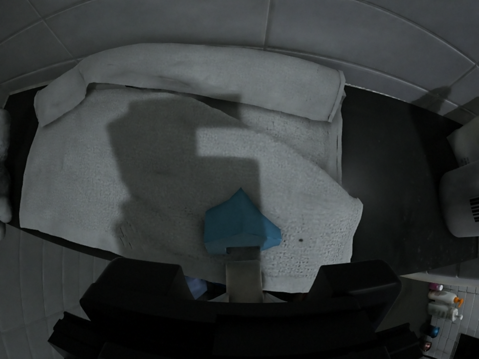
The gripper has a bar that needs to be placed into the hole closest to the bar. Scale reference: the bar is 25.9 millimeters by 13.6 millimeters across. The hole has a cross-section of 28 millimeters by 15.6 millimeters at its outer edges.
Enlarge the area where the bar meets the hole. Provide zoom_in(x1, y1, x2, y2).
zoom_in(190, 230, 290, 330)
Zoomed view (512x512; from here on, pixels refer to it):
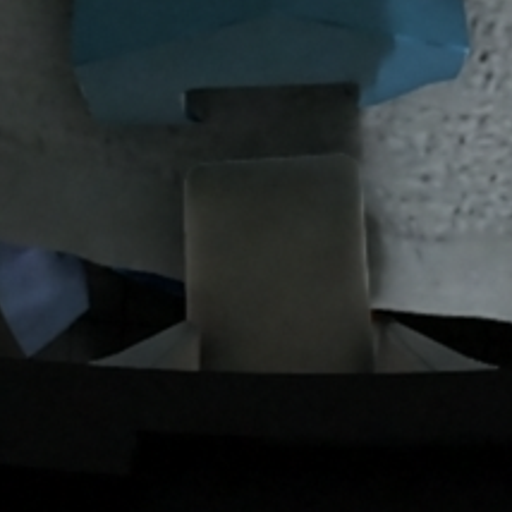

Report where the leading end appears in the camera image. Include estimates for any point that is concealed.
(274, 166)

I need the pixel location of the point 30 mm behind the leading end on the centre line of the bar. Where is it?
(282, 362)

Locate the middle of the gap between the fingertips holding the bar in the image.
(283, 346)

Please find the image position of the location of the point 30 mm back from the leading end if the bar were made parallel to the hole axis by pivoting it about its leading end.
(282, 362)

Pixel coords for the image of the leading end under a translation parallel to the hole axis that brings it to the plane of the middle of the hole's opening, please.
(271, 95)

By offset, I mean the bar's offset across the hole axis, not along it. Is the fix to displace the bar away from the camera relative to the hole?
Yes

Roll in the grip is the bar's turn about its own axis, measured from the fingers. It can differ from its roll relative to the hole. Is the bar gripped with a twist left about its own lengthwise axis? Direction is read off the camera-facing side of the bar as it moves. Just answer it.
Yes

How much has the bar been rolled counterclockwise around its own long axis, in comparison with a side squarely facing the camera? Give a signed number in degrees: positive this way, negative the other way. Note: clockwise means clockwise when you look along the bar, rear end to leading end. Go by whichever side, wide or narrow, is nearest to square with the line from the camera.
6

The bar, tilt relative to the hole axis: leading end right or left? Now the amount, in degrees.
0°

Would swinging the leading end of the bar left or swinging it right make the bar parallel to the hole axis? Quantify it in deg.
0°

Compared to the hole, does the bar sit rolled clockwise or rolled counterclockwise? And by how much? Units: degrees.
Counterclockwise, 7°

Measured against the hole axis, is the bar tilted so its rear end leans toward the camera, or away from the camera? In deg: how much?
0°
